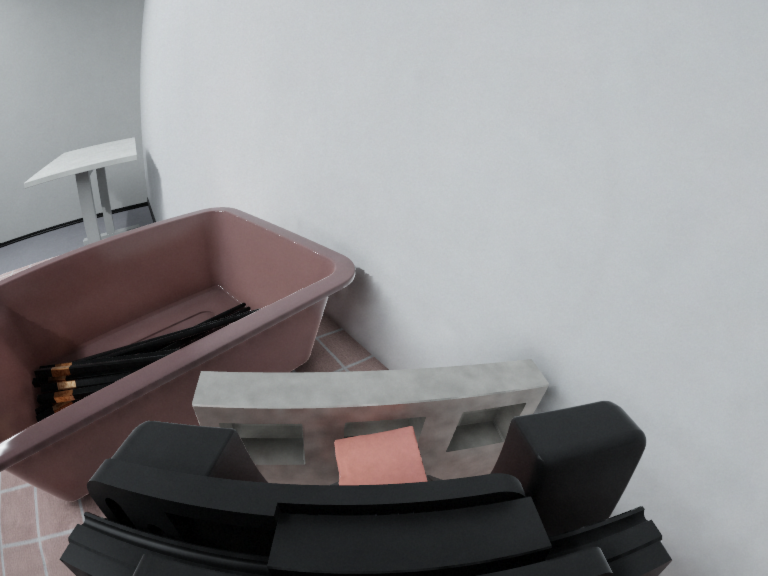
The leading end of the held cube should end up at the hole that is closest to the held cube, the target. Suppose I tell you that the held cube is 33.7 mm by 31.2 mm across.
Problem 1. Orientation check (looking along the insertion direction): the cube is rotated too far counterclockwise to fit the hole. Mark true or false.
True
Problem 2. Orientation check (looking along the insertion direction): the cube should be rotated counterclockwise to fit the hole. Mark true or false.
False
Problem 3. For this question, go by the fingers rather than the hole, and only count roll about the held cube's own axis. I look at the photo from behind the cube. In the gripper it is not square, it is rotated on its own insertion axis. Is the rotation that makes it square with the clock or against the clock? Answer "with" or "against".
with
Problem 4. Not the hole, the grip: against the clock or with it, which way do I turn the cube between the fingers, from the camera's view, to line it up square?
with
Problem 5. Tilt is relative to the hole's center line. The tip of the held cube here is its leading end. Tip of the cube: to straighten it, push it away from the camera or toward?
Away
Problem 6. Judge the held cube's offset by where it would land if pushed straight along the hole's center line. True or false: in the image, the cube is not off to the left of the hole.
False
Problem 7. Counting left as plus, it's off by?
3 mm
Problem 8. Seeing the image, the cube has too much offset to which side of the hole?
The left
